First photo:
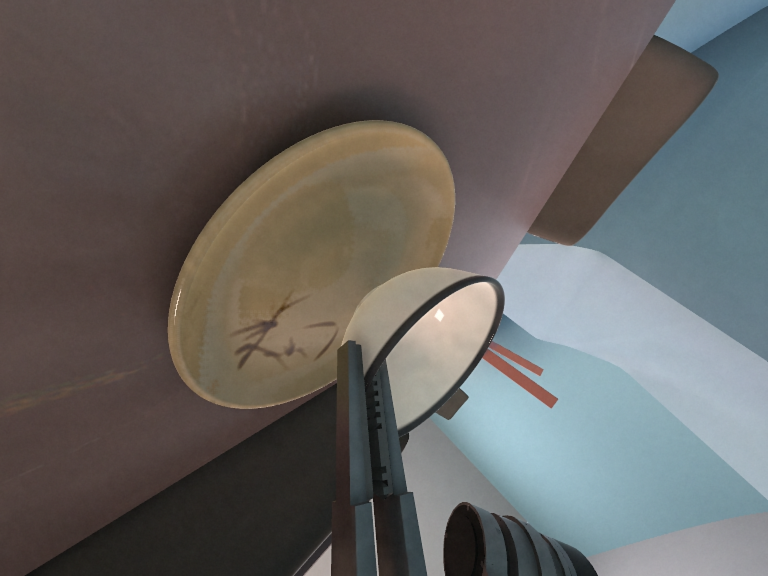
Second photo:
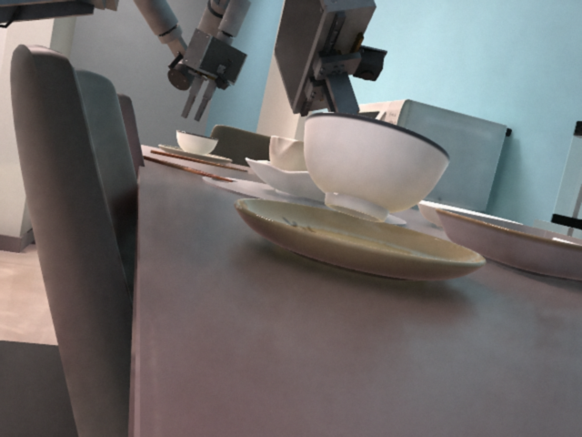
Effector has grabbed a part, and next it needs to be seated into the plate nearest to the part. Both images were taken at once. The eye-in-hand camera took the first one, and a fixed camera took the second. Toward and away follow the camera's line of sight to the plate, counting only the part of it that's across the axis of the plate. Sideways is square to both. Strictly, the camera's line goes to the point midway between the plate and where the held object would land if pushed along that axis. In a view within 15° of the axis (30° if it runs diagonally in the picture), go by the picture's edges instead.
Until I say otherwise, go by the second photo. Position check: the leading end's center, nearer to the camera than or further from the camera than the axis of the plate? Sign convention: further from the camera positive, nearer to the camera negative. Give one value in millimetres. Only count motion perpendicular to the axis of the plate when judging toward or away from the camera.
-18.0
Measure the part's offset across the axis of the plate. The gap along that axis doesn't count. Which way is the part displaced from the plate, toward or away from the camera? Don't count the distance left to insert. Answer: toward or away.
toward
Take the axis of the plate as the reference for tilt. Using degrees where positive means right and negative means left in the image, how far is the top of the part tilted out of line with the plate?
4°
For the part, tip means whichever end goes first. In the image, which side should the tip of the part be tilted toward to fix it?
Right
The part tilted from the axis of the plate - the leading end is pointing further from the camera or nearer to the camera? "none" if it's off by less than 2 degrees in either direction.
nearer
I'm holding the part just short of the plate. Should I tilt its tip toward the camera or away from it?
Away from the camera.
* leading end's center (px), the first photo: (380, 311)
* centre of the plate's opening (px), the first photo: (358, 294)
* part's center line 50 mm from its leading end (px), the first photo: (429, 357)
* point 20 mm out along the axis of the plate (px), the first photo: (378, 312)
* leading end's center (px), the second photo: (354, 213)
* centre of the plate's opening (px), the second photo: (357, 226)
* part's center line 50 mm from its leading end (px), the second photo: (372, 152)
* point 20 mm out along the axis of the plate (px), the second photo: (363, 202)
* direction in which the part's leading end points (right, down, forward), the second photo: [-0.30, 0.95, -0.07]
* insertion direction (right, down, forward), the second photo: [-0.21, 0.97, 0.12]
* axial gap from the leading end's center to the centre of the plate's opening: 11.4 mm
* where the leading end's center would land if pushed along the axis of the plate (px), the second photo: (350, 227)
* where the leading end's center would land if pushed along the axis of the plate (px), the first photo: (369, 302)
